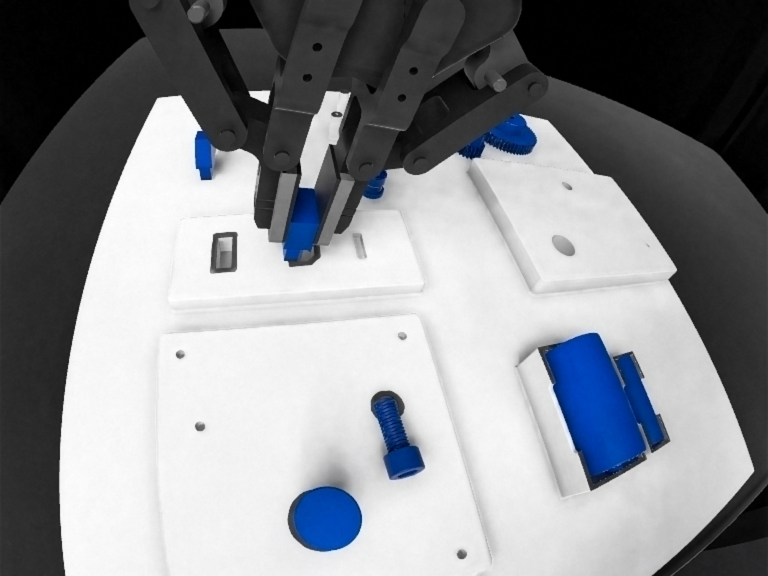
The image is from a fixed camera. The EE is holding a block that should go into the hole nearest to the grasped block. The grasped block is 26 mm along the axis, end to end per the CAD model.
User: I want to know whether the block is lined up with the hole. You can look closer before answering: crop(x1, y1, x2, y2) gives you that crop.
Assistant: crop(220, 160, 350, 290)
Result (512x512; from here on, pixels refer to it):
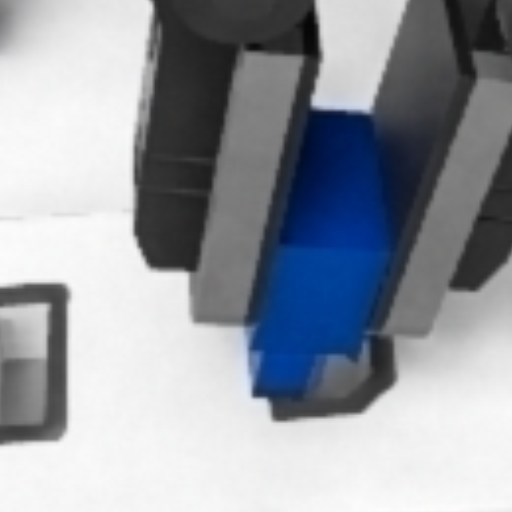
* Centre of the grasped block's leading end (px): x=280, y=341
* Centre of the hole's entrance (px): x=326, y=339
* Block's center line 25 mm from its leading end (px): x=322, y=183
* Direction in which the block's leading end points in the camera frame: [-0.35, 0.56, 0.75]
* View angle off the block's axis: 42°
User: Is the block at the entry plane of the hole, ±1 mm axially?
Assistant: No
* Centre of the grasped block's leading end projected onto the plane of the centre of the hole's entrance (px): x=279, y=370
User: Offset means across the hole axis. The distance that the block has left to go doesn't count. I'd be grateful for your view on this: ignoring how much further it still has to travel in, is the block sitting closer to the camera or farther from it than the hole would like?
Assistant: closer
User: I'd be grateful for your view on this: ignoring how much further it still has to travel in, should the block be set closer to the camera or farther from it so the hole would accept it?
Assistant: farther
